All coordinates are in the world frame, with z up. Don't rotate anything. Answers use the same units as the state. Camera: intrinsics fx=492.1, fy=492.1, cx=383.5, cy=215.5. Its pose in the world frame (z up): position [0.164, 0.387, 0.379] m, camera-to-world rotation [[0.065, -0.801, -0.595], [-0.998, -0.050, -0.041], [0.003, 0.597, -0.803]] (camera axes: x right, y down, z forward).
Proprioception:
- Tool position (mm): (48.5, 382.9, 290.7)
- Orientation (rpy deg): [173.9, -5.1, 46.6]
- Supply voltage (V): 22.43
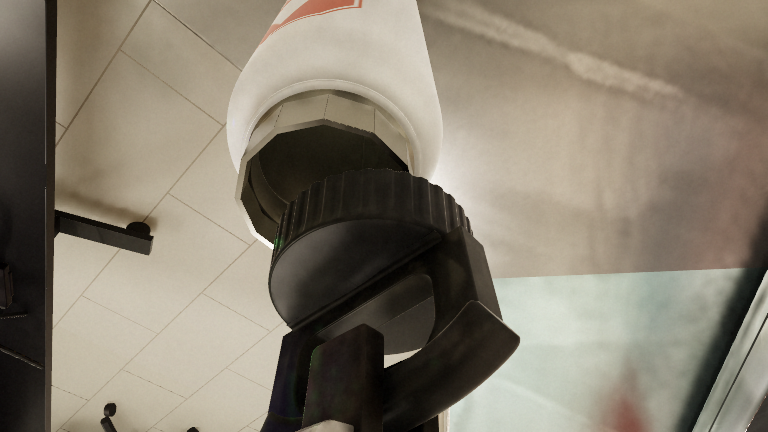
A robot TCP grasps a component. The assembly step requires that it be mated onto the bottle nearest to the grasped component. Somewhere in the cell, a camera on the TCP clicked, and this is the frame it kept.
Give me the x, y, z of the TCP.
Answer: (48.5, 382.9, 290.7)
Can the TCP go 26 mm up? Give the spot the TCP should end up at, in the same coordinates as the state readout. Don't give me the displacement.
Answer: (48.5, 382.9, 316.7)
